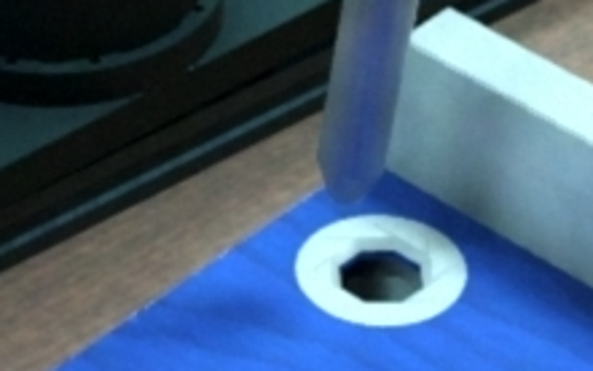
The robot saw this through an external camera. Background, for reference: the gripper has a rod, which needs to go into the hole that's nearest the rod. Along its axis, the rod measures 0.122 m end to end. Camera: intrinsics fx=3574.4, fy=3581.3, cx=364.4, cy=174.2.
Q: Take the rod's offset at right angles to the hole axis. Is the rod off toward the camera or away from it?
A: toward
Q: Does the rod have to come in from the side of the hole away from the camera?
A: No
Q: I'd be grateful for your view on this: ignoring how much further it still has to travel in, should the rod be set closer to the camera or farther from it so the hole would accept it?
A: farther
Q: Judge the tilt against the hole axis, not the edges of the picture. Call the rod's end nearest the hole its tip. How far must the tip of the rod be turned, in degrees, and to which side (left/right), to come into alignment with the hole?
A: 6 degrees, right
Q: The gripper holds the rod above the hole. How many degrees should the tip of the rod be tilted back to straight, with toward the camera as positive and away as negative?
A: -3°
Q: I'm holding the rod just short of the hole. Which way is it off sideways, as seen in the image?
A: Left.
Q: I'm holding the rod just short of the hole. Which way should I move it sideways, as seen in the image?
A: Right.
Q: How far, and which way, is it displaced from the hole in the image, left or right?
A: 4 mm left
